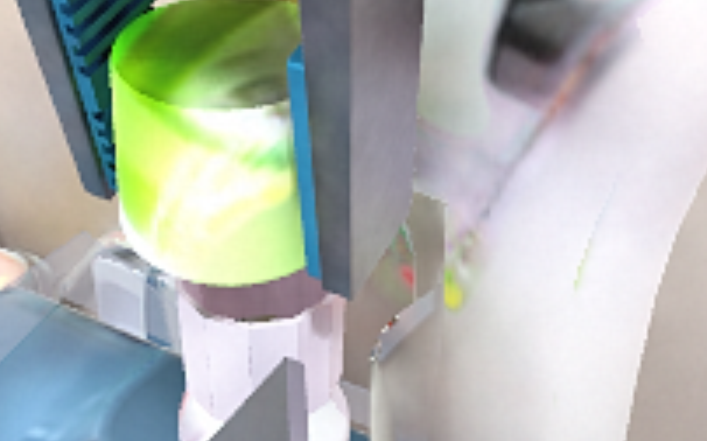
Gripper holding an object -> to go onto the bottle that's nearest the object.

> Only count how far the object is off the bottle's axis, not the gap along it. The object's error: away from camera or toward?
Toward the camera.

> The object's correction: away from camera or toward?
Away from the camera.

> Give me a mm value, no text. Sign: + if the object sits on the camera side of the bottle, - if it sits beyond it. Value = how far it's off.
6

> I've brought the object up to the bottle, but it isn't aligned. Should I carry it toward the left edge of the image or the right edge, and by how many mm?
The right edge, 4 mm

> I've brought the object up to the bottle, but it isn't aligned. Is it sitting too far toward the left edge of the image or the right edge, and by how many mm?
The left edge, 4 mm
